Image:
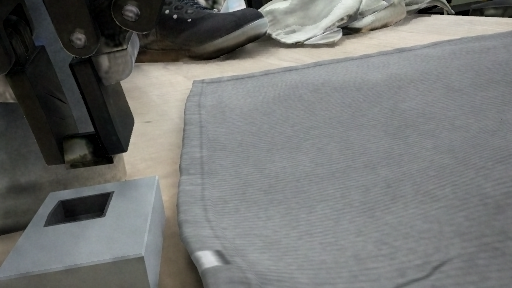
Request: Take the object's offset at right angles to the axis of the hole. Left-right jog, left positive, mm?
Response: 8.8 mm

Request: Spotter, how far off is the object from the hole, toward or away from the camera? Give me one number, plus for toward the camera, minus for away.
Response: -13.1 mm

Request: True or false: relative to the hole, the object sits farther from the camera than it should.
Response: True

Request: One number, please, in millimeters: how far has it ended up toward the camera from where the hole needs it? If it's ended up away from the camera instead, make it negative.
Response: -13.1 mm
